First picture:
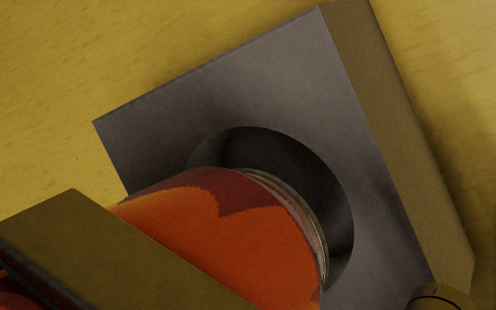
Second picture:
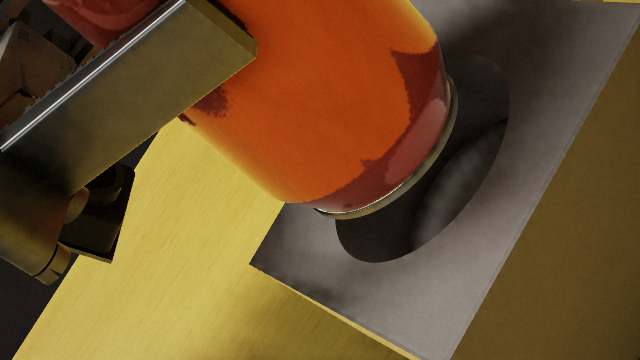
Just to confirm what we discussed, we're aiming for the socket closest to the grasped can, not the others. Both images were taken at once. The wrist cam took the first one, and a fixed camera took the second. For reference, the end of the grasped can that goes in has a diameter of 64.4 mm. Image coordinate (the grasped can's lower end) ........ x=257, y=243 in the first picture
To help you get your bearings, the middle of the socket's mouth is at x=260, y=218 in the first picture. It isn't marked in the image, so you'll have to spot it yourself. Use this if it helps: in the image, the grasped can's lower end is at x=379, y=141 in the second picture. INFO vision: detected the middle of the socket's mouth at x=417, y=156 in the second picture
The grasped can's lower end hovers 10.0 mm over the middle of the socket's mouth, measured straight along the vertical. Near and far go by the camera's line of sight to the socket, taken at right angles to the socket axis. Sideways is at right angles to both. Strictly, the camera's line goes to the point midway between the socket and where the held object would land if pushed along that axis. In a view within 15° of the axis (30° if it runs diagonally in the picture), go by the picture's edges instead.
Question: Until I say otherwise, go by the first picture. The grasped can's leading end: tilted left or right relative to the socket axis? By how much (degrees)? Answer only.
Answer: 8° right

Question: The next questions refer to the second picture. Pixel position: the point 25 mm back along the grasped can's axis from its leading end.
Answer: x=324, y=87

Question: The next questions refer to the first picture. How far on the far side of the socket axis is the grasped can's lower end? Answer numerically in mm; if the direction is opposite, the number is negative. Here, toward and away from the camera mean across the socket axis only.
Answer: 1

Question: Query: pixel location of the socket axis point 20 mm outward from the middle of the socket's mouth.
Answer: x=233, y=244

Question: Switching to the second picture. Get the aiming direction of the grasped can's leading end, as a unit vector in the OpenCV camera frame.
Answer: [0.62, 0.57, 0.54]

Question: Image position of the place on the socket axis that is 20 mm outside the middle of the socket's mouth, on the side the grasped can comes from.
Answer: x=366, y=119

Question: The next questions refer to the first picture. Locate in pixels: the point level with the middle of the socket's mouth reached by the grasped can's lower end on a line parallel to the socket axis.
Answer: x=270, y=230

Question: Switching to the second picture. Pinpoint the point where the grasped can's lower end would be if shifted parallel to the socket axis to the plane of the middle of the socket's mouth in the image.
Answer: x=404, y=158

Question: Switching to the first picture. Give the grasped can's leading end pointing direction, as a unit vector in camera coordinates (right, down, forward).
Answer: [0.57, -0.27, 0.78]

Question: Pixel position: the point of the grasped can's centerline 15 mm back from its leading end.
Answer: x=231, y=262

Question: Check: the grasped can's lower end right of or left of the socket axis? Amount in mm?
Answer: 5 mm right

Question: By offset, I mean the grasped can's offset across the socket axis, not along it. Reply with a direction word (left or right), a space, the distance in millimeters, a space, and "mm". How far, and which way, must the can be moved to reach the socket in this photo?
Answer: left 5 mm

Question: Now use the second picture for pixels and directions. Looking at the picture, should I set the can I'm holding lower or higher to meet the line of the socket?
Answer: higher

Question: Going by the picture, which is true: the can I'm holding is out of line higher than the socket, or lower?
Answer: lower

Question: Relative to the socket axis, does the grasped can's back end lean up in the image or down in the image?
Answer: Up

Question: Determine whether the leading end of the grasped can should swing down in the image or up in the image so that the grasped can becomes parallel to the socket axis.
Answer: Up
